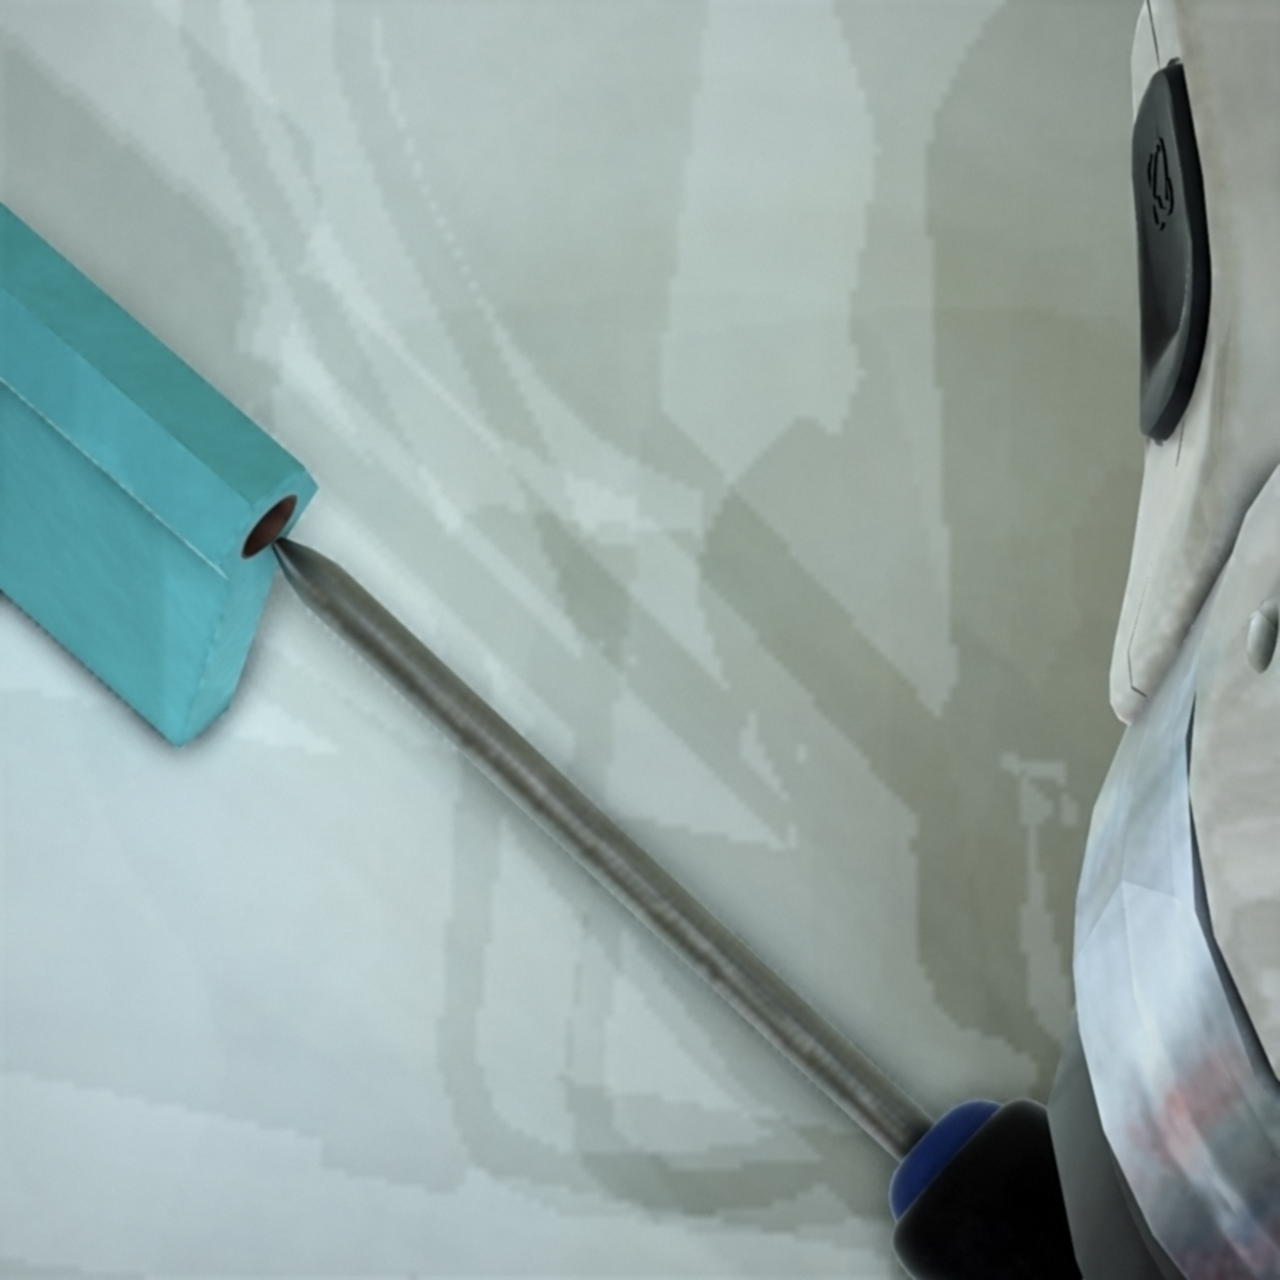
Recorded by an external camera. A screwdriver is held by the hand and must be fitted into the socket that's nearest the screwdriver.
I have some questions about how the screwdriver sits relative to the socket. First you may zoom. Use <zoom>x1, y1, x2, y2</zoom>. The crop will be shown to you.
<zoom>200, 420, 420, 640</zoom>
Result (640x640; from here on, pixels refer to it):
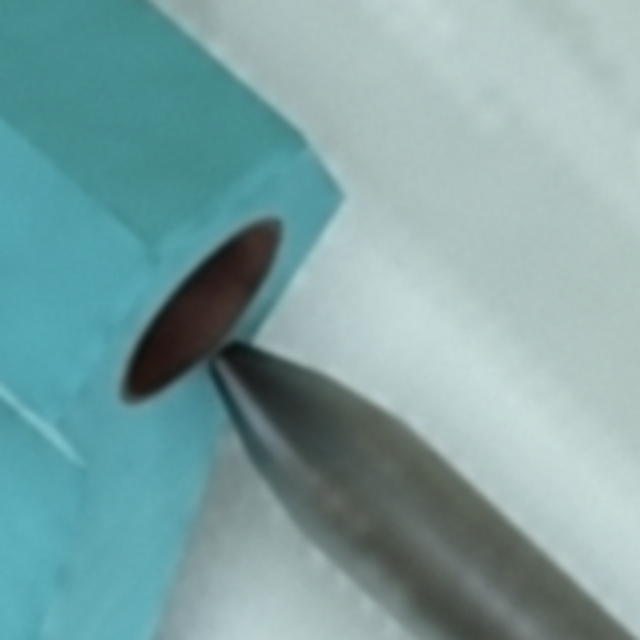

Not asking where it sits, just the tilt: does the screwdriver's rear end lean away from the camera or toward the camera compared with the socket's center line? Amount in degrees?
4 deg away

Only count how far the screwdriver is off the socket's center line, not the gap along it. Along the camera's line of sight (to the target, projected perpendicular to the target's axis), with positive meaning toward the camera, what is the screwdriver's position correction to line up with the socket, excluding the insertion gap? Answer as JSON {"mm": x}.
{"mm": 4.8}

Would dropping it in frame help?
No

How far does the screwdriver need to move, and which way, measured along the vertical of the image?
0.8 mm toward the top

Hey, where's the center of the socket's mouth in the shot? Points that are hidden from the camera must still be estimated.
[201, 310]

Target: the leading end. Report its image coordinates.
[220, 353]

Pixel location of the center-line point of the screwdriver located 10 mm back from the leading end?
[401, 519]

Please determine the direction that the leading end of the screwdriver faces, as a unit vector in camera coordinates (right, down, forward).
[-0.73, -0.66, 0.15]

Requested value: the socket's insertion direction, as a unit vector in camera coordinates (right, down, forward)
[-0.74, -0.64, 0.22]

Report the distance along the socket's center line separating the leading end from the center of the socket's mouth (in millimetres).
0.3

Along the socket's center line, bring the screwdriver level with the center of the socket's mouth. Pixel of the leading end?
[214, 348]

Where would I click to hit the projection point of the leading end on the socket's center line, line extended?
[207, 316]

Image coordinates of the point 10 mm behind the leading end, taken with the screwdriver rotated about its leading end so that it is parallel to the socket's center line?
[401, 512]
